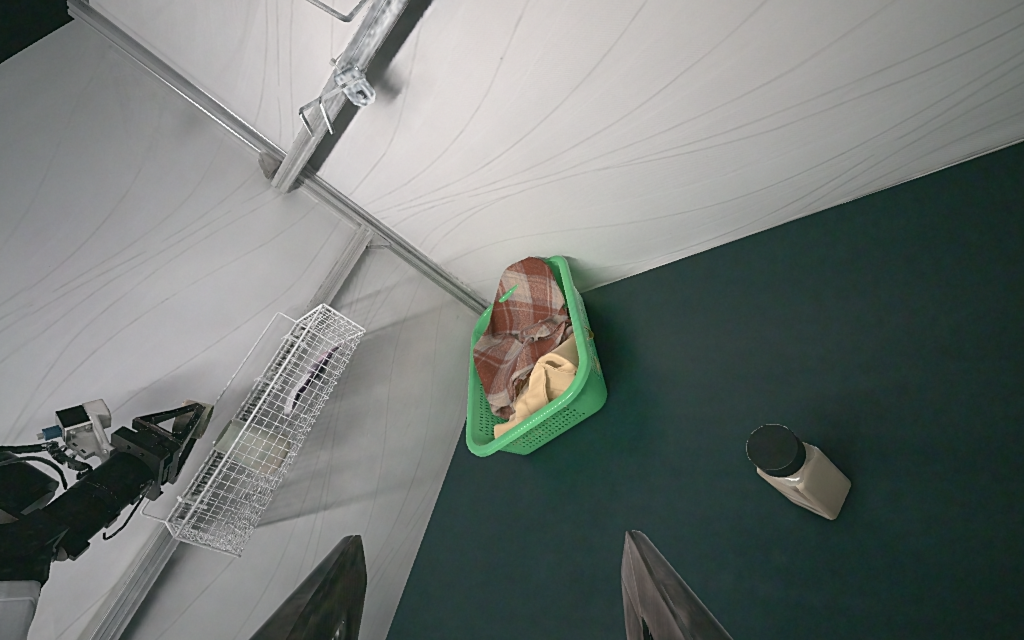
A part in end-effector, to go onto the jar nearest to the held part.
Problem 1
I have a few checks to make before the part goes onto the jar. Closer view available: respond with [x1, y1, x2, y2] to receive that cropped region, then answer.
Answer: [160, 370, 260, 470]
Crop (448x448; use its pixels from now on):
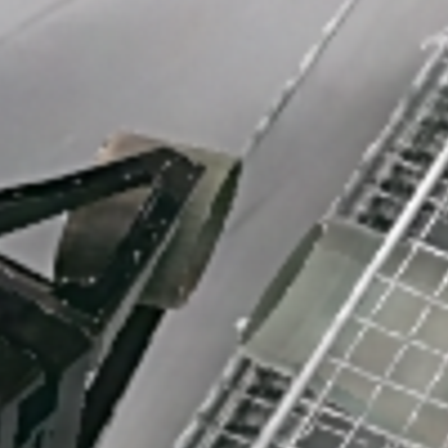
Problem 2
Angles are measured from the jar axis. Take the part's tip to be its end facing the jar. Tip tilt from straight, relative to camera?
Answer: 11° toward the camera.
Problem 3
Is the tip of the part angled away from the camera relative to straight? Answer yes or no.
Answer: no
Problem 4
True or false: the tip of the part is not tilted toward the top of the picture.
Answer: False
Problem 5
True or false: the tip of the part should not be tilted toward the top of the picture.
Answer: True
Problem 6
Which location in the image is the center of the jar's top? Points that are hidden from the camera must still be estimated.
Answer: [281, 281]
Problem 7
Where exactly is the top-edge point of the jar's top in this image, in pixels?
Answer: [326, 214]
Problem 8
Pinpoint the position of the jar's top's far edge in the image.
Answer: [273, 278]
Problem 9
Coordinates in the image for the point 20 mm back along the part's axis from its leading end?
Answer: [139, 218]
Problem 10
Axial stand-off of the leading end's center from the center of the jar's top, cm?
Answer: 2.46 cm
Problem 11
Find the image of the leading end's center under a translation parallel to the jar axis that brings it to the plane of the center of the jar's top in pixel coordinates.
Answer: [288, 264]
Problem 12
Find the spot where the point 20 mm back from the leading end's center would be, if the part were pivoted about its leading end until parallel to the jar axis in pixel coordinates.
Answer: [146, 204]
